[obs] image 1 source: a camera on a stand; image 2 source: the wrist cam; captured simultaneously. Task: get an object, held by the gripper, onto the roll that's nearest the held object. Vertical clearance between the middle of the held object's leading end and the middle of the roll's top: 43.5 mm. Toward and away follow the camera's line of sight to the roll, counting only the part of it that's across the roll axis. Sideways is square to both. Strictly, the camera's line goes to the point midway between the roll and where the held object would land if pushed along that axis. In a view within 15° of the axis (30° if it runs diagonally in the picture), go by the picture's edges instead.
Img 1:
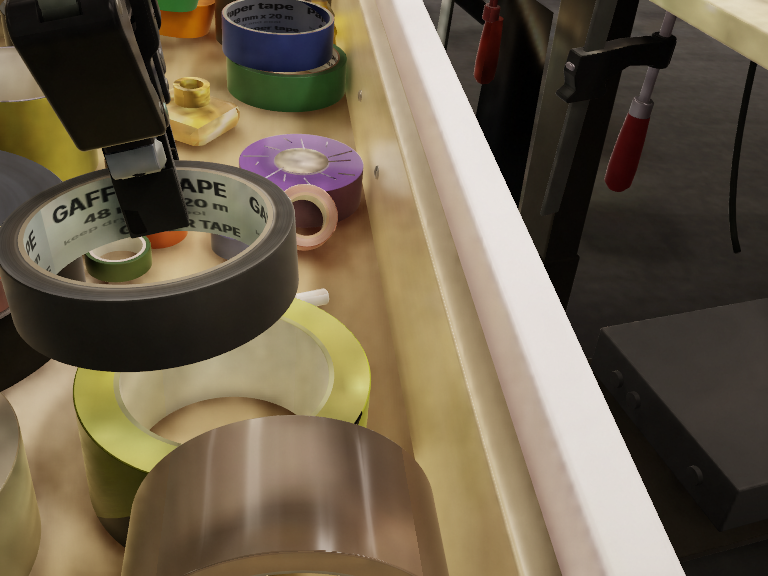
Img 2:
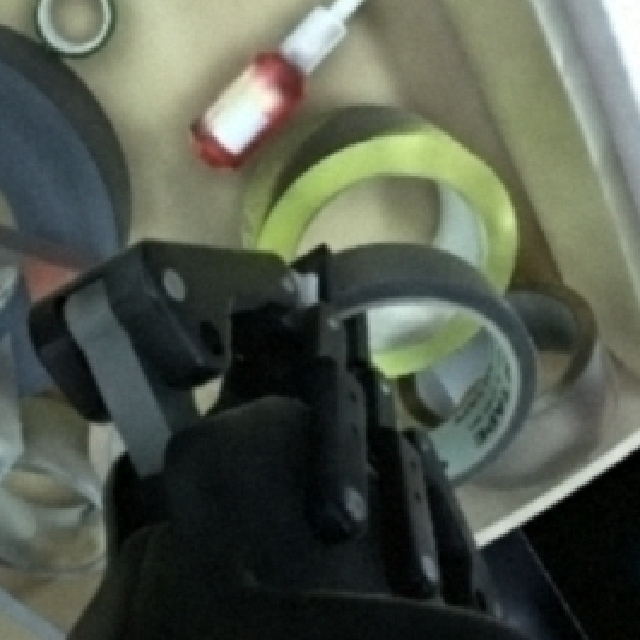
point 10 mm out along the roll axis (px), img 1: [225, 351]
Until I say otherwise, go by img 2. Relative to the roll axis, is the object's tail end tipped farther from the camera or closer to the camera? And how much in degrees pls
3° closer
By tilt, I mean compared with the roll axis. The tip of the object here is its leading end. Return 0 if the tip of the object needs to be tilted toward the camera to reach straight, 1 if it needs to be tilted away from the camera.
0
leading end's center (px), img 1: [160, 286]
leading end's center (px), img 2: [381, 365]
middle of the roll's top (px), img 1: [226, 371]
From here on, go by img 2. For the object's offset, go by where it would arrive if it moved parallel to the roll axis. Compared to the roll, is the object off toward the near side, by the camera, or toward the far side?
Toward the far side, 6 mm.
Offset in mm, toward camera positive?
-6 mm
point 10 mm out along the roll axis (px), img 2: [399, 279]
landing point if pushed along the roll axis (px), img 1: [169, 382]
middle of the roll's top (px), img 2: [391, 267]
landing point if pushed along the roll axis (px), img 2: [352, 302]
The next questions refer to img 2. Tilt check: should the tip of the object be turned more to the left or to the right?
left
